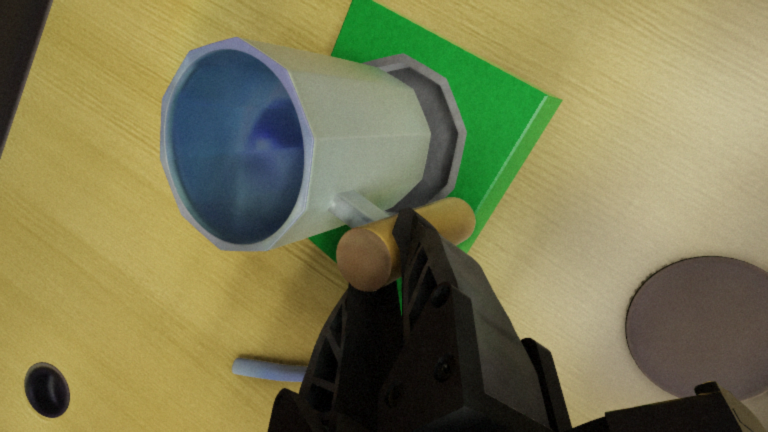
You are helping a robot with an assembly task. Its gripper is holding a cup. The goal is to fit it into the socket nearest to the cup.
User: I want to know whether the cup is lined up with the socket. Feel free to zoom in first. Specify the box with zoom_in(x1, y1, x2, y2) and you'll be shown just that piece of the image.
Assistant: zoom_in(160, 0, 530, 370)
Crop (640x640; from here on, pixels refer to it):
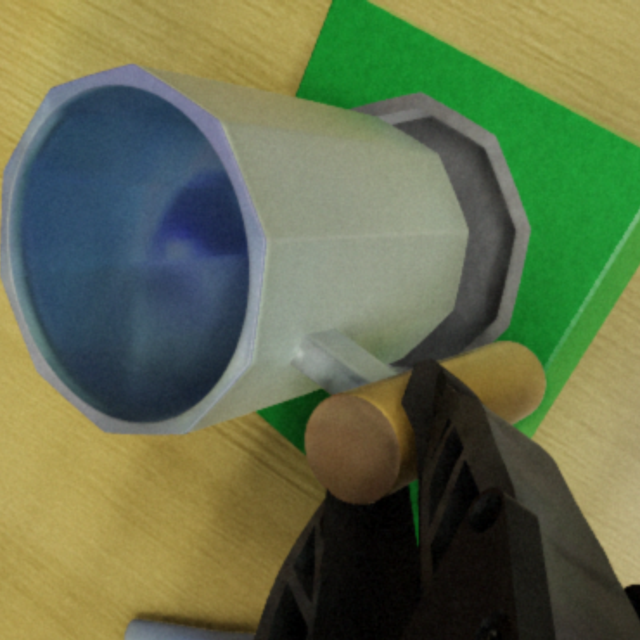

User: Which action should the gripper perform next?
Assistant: Swing the cup's back end 2° up in the image and 4° away from the camera, pivoting on its leading end. Shift the cup 11 mm toward the camera. Then slide it straight in.

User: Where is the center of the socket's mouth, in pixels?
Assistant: (393, 246)

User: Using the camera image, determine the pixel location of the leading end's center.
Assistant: (357, 244)

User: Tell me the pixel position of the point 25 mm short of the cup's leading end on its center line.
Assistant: (314, 246)

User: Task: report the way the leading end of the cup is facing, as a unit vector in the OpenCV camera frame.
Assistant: [0.49, -0.17, 0.86]

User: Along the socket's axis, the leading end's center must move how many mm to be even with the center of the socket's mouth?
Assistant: 5 mm

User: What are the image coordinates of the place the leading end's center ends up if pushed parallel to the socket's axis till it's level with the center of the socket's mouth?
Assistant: (365, 244)

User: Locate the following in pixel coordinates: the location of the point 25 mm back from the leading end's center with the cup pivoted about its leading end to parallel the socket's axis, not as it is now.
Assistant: (310, 244)

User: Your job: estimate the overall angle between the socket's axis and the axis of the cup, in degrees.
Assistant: 4°
